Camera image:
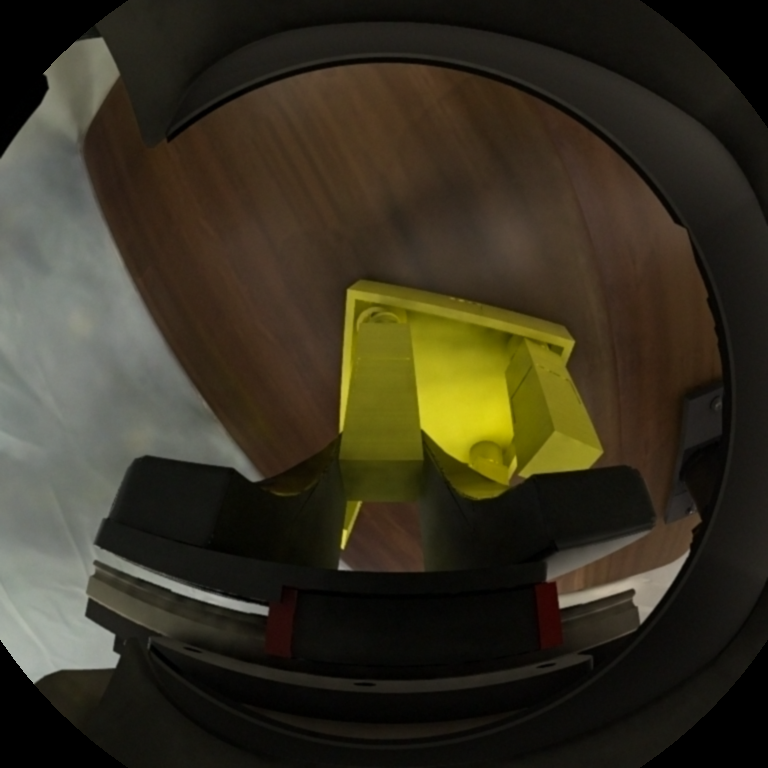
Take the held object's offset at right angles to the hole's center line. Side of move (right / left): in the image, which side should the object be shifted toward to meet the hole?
Left
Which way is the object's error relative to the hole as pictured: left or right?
Right
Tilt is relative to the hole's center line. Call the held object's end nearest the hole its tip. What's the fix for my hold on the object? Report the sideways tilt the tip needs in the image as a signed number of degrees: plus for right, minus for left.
13°
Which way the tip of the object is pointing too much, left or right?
It points too much to the left.
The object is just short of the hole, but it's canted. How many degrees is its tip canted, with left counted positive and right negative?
+13°
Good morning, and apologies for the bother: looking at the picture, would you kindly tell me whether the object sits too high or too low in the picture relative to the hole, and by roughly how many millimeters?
Too high, by 5.9 mm
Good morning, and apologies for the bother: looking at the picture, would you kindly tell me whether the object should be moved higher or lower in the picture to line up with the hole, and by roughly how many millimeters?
Lower, by 5.9 mm
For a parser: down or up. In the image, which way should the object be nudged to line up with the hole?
down
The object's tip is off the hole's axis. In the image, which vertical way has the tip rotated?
Up
